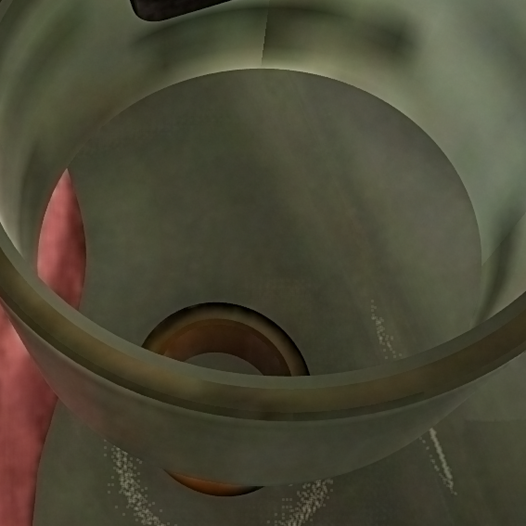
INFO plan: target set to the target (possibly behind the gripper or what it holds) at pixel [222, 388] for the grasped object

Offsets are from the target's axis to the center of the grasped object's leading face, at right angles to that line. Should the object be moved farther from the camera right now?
No

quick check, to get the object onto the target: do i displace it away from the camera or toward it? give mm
toward the camera, 8.2 mm

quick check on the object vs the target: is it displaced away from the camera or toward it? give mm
away from the camera, 8.2 mm

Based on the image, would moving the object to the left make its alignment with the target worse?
No

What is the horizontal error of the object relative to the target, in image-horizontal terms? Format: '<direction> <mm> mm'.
right 2.3 mm

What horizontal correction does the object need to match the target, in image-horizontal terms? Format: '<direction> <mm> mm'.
left 2.3 mm
